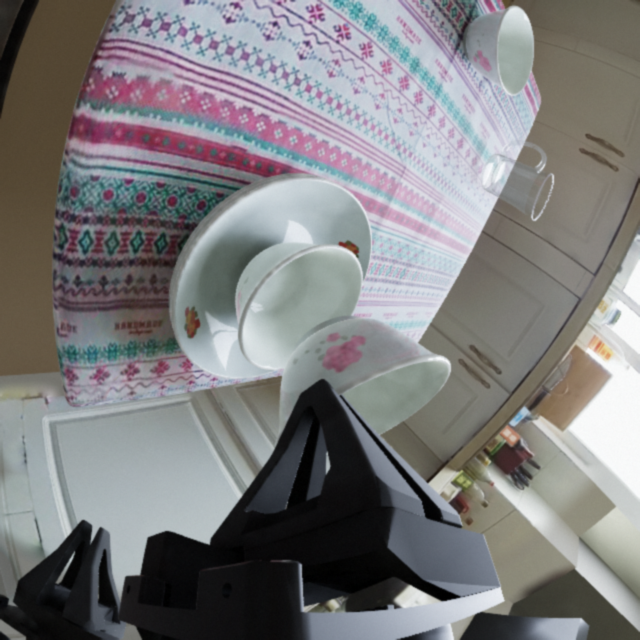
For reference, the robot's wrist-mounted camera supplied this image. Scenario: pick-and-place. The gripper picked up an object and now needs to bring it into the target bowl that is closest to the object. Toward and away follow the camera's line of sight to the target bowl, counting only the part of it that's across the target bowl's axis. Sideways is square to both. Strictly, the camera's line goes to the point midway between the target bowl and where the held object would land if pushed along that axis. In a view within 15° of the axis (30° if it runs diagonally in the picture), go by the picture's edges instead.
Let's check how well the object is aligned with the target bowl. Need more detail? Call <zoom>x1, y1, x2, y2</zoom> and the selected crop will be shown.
<zoom>160, 180, 480, 500</zoom>
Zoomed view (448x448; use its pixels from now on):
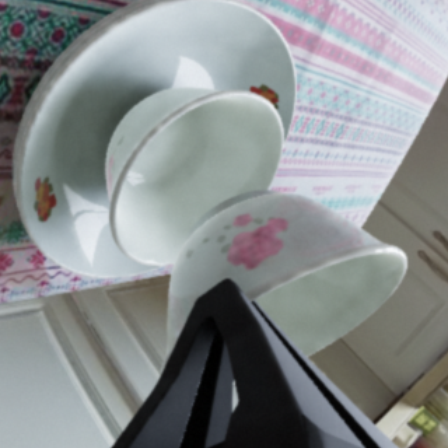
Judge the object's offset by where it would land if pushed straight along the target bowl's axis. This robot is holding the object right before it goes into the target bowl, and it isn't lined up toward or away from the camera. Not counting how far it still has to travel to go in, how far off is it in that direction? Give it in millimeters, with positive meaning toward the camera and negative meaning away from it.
+6 mm
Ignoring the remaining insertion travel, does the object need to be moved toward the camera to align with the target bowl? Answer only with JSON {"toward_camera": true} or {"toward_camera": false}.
{"toward_camera": false}
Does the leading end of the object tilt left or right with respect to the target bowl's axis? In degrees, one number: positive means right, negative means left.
15
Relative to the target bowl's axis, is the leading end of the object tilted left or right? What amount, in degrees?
right, 15 degrees
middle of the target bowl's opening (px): x=206, y=187
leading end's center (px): x=240, y=230
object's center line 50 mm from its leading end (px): x=288, y=324
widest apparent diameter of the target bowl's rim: 198 px
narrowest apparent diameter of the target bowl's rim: 120 px
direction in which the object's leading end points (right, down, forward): [-0.37, -0.72, 0.58]
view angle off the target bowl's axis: 54 degrees
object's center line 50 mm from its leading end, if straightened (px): x=315, y=306
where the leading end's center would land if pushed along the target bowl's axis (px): x=196, y=186
